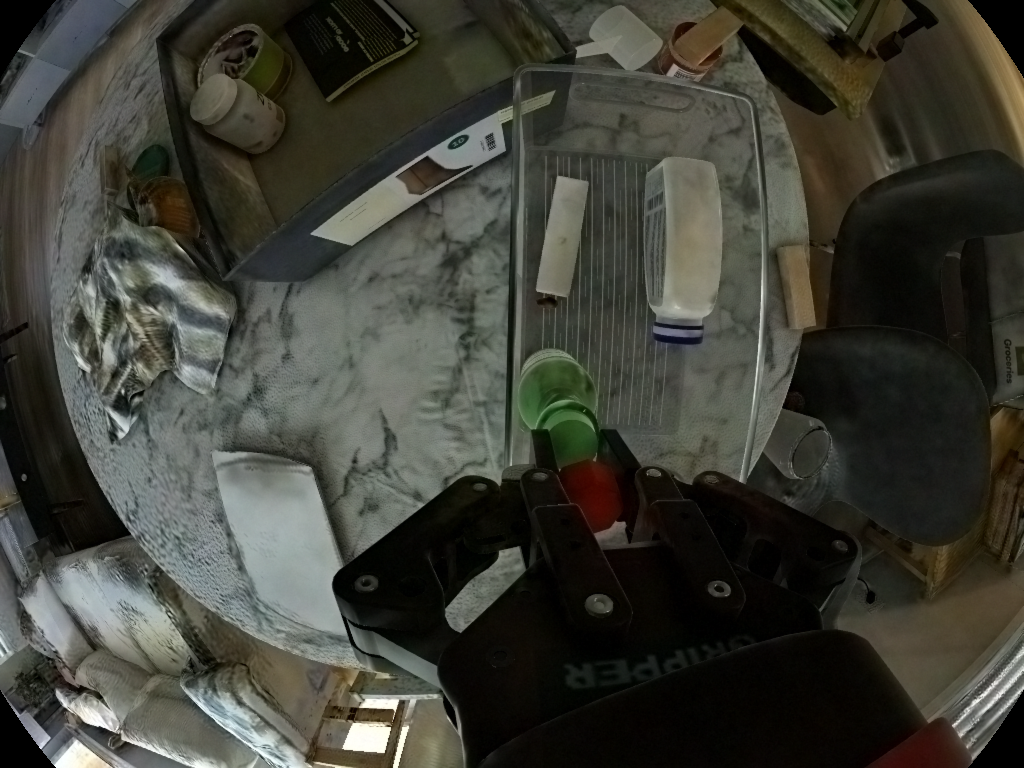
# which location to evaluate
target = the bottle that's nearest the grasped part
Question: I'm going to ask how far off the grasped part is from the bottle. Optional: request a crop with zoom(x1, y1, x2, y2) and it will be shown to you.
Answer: zoom(530, 390, 680, 540)
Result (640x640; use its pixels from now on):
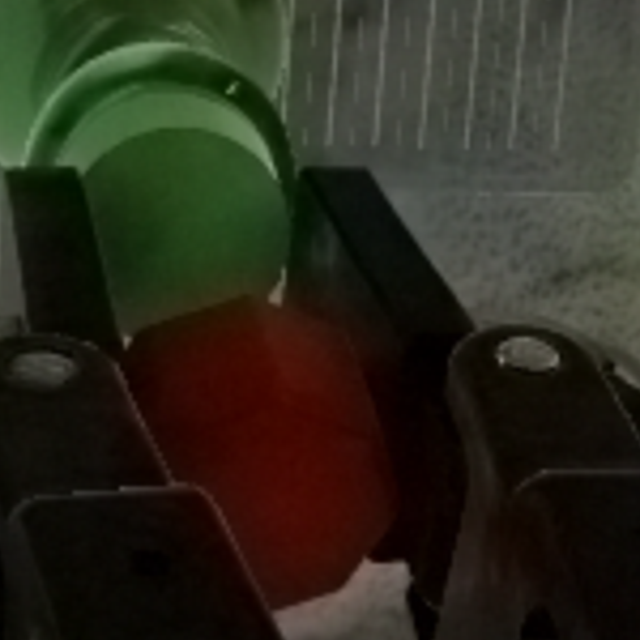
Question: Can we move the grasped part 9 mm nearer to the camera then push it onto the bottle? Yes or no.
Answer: No. Swing the grasped part's rear end 14° nearer to the camera, pivoting on its leading end. Then make that move, and push it straight on.
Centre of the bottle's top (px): [176, 239]
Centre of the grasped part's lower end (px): [230, 416]
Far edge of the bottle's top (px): [207, 342]
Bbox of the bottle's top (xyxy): [62, 126, 291, 347]
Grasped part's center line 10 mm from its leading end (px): [251, 492]
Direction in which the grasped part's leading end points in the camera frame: [-0.02, -0.39, 0.92]
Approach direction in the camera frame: [0.04, -0.17, 0.98]
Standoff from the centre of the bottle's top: 21 mm
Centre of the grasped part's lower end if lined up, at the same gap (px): [201, 320]
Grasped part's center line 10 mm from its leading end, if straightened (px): [245, 468]
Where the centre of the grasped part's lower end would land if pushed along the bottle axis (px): [203, 325]
